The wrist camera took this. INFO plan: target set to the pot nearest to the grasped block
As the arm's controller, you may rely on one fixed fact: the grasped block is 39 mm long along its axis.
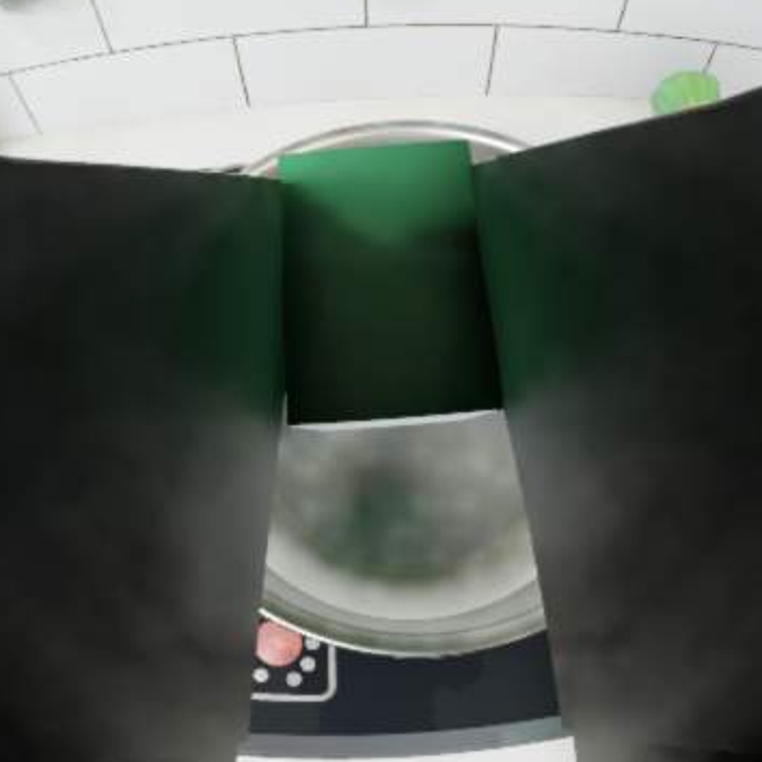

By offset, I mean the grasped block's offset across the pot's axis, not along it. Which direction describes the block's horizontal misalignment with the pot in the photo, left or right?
Left

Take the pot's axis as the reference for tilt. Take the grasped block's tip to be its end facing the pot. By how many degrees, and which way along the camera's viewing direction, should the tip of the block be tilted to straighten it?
16° toward the camera

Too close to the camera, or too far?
Too close.

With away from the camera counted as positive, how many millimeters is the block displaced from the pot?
-2 mm
